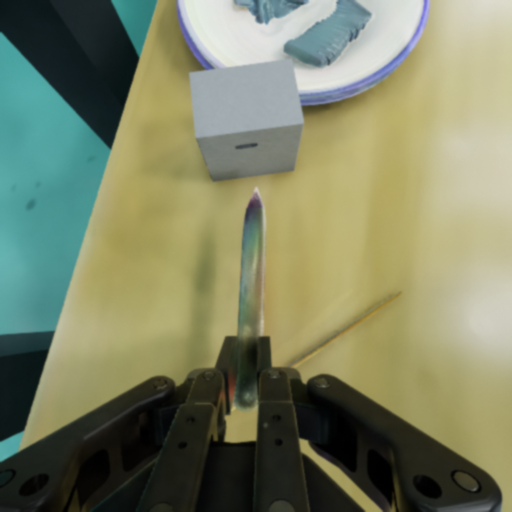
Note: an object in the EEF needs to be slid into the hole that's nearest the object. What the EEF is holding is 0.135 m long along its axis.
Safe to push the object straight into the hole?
No. Tilt the object's rear end 10° to the right, pivoting on its leading end. Shift the object 2.9 mm to the left and 3.8 mm nearer to the camera. Then push it straight in.
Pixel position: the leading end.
(256, 186)
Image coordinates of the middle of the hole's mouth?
(246, 146)
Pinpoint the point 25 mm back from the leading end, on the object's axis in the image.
(254, 222)
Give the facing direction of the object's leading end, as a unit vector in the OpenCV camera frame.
[0.04, -0.97, 0.22]
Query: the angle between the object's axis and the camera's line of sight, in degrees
64
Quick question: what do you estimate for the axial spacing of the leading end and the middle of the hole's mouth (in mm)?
28.0
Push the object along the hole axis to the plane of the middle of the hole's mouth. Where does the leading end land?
(251, 148)
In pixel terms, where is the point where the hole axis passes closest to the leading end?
(251, 184)
